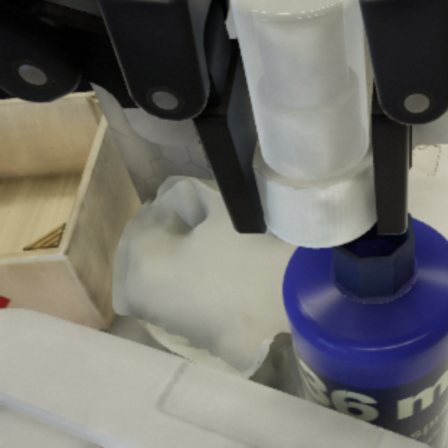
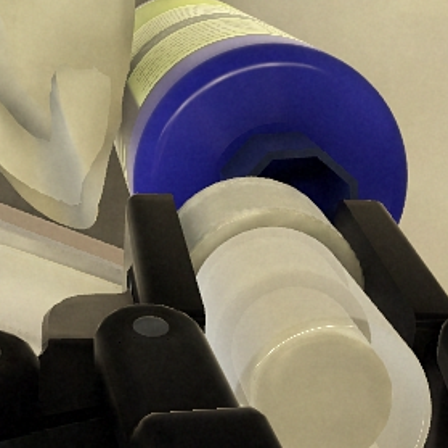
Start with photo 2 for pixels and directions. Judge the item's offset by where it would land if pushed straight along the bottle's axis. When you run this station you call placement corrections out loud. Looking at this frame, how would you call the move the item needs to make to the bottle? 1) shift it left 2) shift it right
2
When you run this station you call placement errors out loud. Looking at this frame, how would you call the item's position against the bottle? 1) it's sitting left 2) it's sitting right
1
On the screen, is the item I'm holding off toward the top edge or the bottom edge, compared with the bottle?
bottom
